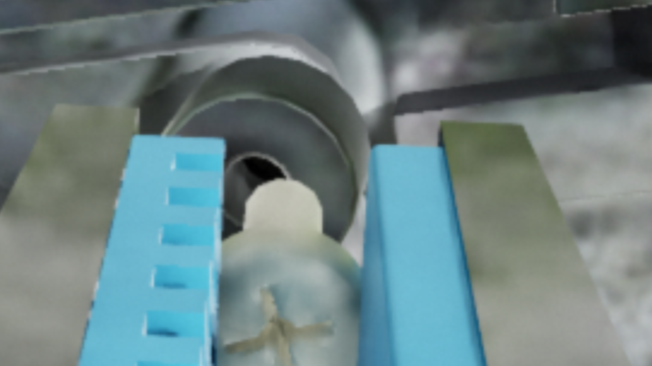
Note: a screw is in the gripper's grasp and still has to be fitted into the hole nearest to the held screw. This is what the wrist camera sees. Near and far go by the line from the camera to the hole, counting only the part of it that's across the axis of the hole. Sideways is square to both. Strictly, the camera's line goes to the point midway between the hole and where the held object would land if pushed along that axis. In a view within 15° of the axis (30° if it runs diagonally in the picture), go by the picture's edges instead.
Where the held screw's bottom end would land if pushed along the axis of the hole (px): (315, 134)
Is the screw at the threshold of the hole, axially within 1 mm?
No
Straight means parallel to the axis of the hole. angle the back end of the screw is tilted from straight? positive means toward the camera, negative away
+3°
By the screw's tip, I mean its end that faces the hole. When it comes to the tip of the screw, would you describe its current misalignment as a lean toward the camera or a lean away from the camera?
Away
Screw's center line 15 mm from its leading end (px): (278, 335)
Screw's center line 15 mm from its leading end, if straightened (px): (233, 336)
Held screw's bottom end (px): (283, 212)
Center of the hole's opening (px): (254, 191)
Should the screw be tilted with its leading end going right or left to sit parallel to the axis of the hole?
Right
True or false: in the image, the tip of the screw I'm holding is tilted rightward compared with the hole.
False
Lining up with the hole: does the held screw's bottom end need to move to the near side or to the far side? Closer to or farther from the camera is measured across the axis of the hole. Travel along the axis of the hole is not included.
Far side
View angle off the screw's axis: 21°
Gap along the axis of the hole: 12 mm
